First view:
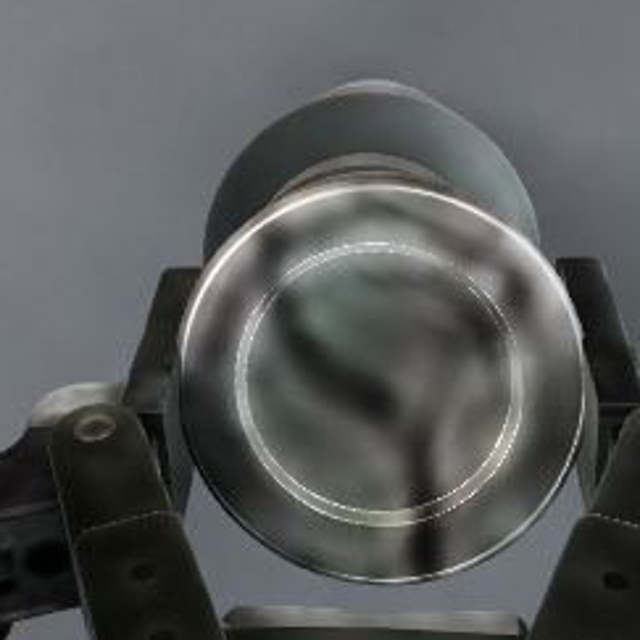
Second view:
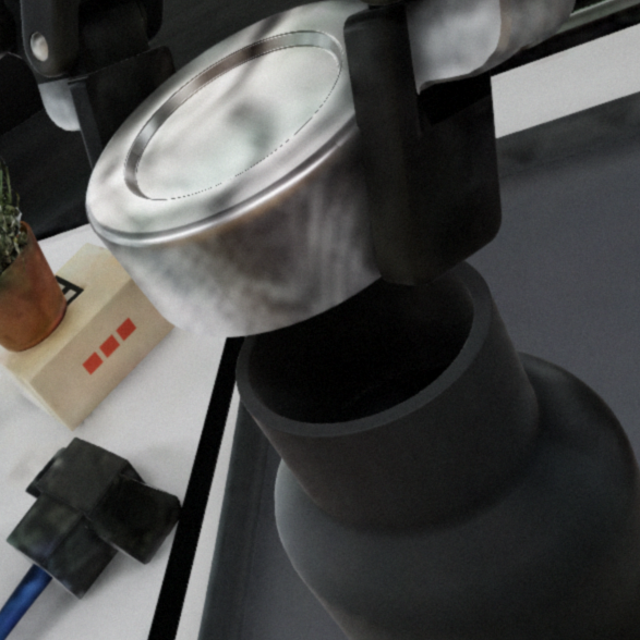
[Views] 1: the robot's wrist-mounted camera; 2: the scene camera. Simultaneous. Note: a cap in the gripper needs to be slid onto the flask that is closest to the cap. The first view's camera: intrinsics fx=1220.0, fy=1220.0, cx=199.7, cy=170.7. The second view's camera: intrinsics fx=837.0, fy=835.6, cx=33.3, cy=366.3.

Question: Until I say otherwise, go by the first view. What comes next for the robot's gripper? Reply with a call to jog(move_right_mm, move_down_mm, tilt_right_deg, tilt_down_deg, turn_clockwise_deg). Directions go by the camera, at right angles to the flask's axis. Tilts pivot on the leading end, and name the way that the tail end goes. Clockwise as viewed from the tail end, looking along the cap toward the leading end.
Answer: jog(-2.2, -2.5, 0, 3, 0)
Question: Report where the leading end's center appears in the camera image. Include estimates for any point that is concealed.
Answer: (377, 352)
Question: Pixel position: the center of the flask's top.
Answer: (365, 301)
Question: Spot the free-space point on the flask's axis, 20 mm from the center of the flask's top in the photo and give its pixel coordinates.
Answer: (364, 325)
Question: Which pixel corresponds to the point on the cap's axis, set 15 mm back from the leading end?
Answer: (376, 372)
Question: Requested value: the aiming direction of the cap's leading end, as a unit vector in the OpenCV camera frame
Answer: [0.15, -0.04, 0.99]
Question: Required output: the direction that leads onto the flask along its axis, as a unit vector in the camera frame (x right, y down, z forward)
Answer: [0.15, -0.09, 0.99]
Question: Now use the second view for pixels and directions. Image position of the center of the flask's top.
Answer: (352, 335)
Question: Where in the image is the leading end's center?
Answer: (289, 215)
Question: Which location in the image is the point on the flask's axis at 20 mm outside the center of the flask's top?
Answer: (309, 259)
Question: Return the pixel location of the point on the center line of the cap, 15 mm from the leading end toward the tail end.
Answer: (249, 152)
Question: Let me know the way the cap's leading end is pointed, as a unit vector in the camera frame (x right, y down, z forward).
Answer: [0.60, 0.61, 0.52]
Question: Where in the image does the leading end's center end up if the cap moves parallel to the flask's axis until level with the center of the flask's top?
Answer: (349, 324)
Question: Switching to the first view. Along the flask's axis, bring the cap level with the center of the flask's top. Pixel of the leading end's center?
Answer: (378, 315)
